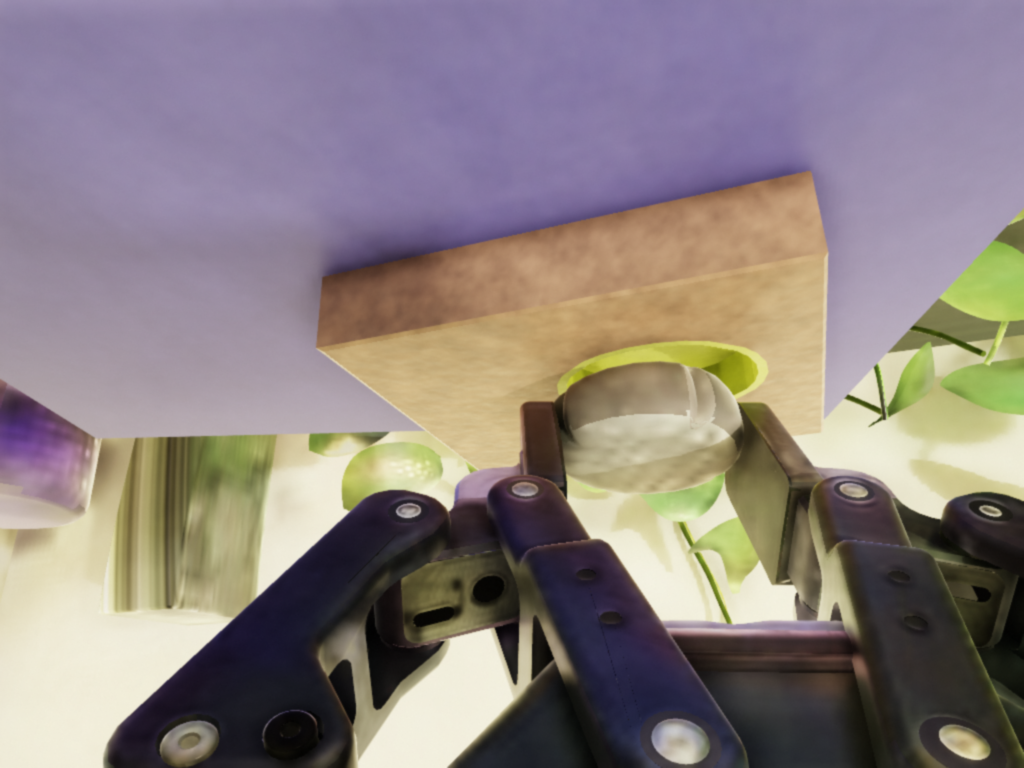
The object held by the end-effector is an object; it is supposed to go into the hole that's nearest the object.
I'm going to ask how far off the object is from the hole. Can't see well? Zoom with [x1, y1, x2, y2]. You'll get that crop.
[410, 120, 890, 600]
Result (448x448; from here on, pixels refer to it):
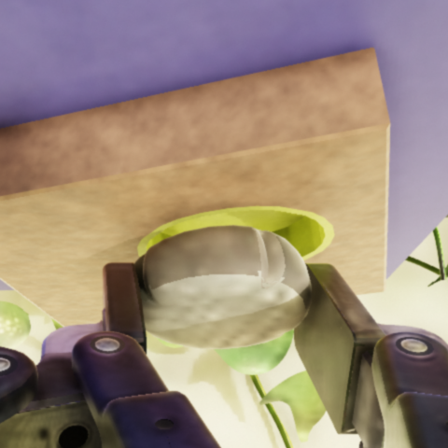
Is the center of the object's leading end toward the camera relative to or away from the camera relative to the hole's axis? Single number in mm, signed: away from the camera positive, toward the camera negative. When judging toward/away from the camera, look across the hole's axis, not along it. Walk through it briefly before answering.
Leading end at [213, 262], hole at [234, 245]
Gap along the axis ≈ 5.2 mm
Pushed straight in, it lands at [211, 242]
Its miss has a component of 5.4 px toward the camera
Scale that way ≈ 1.67 px/mm
Offset = 5.4 / 1.67 = 3.2 mm
=> -3.2
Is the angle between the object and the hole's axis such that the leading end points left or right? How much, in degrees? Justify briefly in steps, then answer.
Leading end at [213, 262]
10 mm back along its center line: [217, 299]
If it were straight, that would be at [217, 302]
The difference has a component of 0.9 px right
At about 4.46 px/mm, that's 0.9 / 4.46 = 0.2 mm
Its tail end leans asin(0.2 / 10) = 1° that way, so its leading end points left
=> Left, 1°
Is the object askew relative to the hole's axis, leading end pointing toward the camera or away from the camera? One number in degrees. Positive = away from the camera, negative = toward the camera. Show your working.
If it were straight, the object would be seen about 68° from end-on
It's seen about 56° from end-on
Its tail end leans 68 - 56 = 12° toward the camera, so its leading end points away from the camera
=> 12
